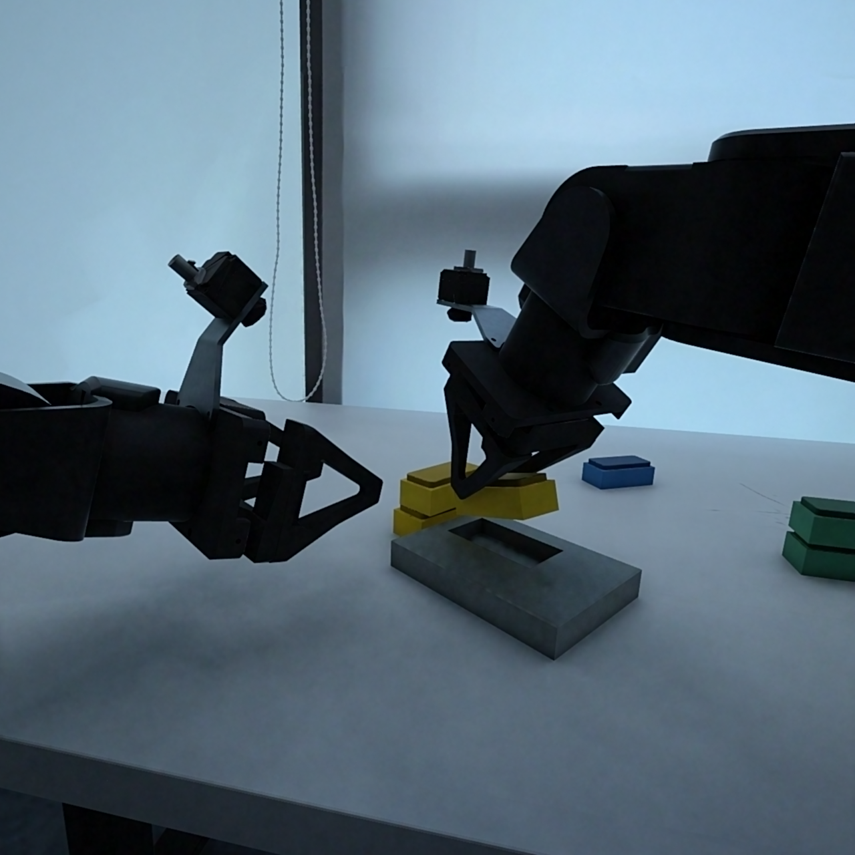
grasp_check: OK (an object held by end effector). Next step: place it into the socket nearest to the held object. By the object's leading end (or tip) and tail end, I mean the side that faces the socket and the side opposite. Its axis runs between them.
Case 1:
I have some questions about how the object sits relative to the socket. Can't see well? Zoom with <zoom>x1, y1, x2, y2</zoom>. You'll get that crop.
<zoom>400, 390, 630, 620</zoom>
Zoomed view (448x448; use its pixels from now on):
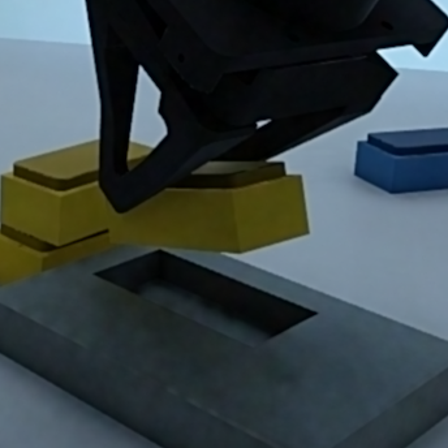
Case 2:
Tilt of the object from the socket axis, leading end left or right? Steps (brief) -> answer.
Leading end at [205, 238]
20 mm back along its center line: [197, 179]
If it were straight, that would be at [209, 181]
The difference has a component of 12.6 px left
At about 3.05 px/mm, that's 12.6 / 3.05 = 4.1 mm
Its tail end leans asin(4.1 / 20) = 12° that way, so its leading end points right
So: Right
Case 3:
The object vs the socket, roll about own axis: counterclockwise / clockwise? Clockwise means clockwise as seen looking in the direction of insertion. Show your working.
Across its leading end, its midline runs from [169, 248] to [239, 229]
Matched to the socket, that would run from [174, 248] to [234, 229]
So it's rolled about 8° clockwise
So: Clockwise
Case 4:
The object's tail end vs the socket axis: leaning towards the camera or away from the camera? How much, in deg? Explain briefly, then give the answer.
If it were straight, the object would be seen about 69° from end-on
It's seen about 80° from end-on
Its tail end leans 80 - 69 = 11° away from the camera, so its leading end points towards the camera
So: Away, 11°
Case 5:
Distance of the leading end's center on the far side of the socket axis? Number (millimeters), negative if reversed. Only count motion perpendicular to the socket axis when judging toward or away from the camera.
-0.2
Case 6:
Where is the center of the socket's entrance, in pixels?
[201, 292]
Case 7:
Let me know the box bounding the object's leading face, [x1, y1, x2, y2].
[110, 226, 310, 254]
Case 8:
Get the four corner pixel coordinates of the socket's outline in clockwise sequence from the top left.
[91, 273], [159, 248], [319, 313], [253, 347]
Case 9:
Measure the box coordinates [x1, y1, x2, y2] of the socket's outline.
[91, 248, 319, 347]
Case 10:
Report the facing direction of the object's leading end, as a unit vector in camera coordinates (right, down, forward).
[0.13, 0.99, -0.01]
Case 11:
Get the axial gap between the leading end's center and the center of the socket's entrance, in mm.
19.5 mm
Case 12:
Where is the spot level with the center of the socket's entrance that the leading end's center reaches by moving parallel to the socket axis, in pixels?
[201, 293]
